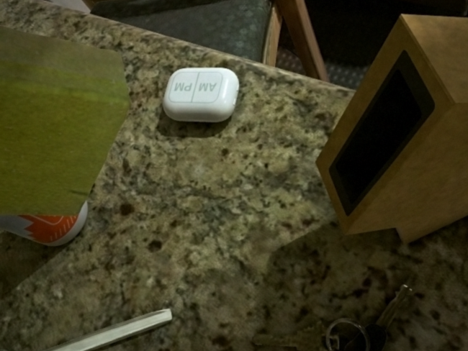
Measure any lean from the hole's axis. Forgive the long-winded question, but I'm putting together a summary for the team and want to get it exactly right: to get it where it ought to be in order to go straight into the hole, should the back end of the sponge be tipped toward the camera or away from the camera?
Away
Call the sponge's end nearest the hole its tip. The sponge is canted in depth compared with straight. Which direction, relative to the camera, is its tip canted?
Away from the camera
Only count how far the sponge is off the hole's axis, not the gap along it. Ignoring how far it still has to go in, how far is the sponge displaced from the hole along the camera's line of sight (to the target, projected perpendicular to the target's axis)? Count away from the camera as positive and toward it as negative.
-6.6 mm
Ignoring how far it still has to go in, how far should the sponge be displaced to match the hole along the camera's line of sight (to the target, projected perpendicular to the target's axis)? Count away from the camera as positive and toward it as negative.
+6.6 mm
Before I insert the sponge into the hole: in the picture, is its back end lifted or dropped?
Lifted
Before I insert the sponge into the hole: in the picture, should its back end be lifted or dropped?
Dropped
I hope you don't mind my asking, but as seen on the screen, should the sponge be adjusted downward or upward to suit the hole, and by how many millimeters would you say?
Downward, 6.9 mm
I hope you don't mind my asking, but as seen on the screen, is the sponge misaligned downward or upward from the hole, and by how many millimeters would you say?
Upward, 6.9 mm
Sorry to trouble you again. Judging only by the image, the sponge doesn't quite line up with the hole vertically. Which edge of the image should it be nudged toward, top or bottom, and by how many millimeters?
Bottom, 6.9 mm
